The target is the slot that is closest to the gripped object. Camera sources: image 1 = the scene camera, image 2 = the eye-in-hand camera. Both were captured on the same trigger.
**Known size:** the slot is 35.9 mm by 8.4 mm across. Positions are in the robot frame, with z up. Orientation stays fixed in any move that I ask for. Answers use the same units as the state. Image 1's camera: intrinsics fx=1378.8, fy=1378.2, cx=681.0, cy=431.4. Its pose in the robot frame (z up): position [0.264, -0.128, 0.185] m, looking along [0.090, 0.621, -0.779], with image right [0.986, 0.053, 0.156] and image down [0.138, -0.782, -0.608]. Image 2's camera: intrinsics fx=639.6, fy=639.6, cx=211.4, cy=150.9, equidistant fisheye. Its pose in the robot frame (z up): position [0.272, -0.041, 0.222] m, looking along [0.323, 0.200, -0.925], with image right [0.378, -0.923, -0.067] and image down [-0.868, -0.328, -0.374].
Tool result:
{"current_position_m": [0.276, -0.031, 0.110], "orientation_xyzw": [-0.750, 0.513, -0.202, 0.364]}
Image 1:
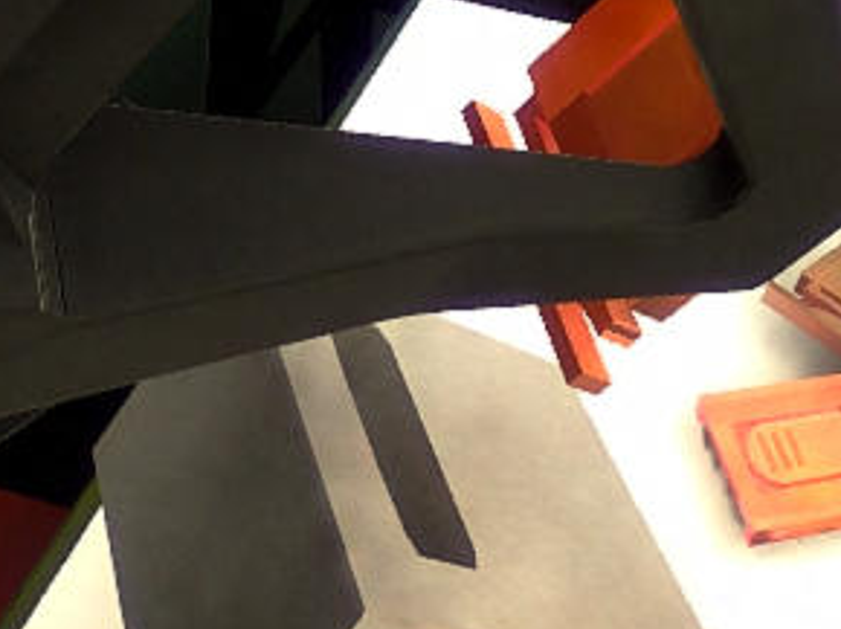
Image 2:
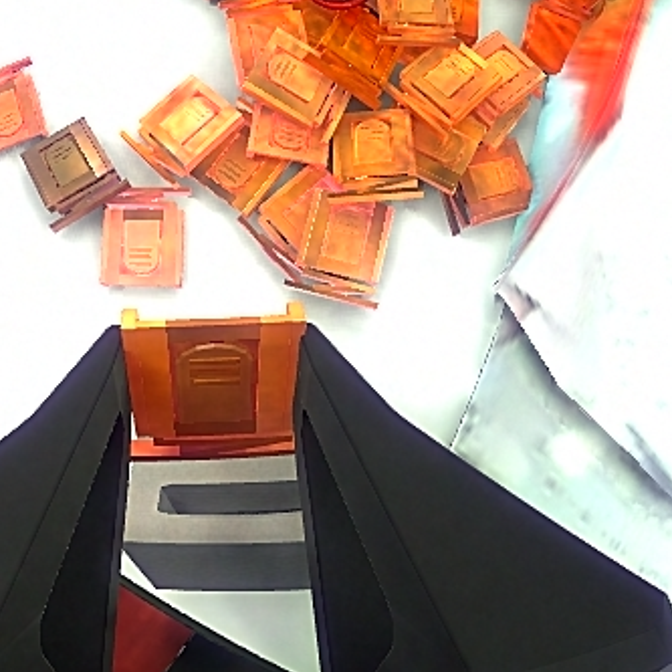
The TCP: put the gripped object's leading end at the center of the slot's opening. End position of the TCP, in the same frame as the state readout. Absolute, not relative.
[0.266, -0.039, 0.090]
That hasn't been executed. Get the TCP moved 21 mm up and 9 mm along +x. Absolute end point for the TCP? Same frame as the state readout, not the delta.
[0.285, -0.031, 0.131]
